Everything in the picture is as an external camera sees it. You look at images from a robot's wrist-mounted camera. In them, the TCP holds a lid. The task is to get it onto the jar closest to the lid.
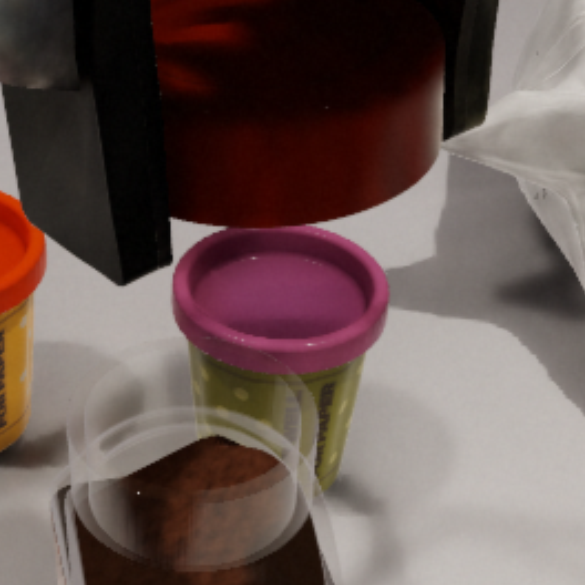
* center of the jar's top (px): (193, 413)
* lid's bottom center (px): (263, 138)
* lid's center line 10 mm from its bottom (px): (261, 61)
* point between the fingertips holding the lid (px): (266, 189)
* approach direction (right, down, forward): [-0.05, 0.72, 0.69]
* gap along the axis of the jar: 48 mm
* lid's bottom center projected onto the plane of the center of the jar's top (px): (250, 428)
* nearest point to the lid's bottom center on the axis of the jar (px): (195, 122)

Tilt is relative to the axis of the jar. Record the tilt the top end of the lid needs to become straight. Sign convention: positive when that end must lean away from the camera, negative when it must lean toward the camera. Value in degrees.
-2.6°

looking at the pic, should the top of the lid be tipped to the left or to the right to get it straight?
right

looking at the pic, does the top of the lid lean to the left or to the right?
left

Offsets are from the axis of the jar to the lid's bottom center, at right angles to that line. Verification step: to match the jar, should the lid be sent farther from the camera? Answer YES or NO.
YES

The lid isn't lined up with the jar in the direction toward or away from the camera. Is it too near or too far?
Too near
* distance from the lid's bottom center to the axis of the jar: 9 mm
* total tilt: 4.7°
